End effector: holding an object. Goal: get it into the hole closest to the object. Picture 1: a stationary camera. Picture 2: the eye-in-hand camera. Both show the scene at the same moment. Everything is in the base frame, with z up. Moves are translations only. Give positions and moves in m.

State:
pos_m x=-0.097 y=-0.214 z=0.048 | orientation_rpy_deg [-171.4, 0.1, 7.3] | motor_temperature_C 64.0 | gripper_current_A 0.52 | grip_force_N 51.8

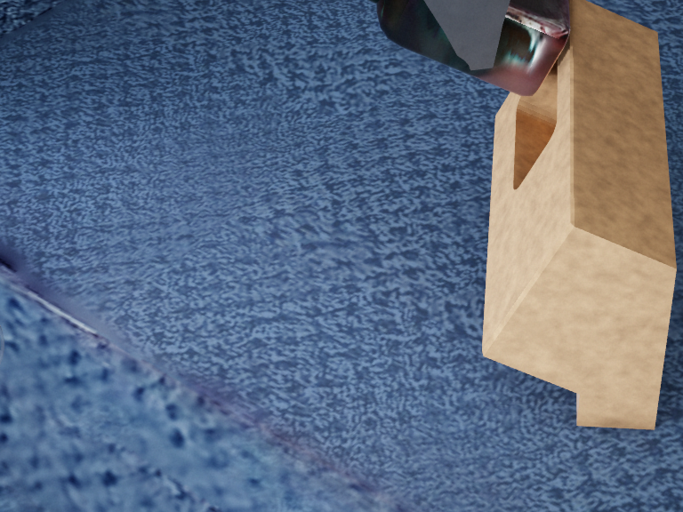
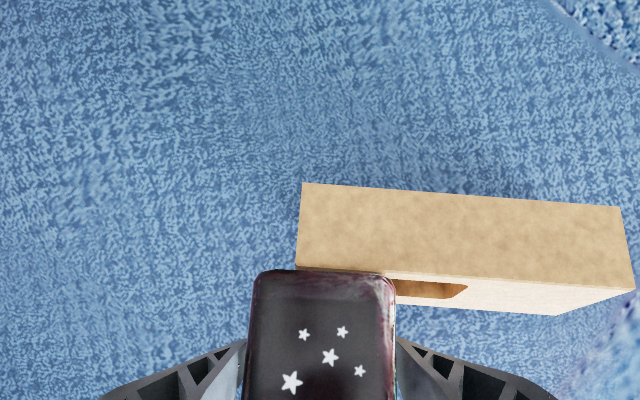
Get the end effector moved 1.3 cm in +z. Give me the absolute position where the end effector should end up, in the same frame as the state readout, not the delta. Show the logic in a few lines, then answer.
Now at x=-0.097 y=-0.214 z=0.048
Move by x=0.000 y=0.000 z=0.013
x: -0.097 + 0.000 = -0.097
y: -0.214 + 0.000 = -0.214
z: 0.048 + 0.013 = 0.061
Final answer: x=-0.097 y=-0.214 z=0.061
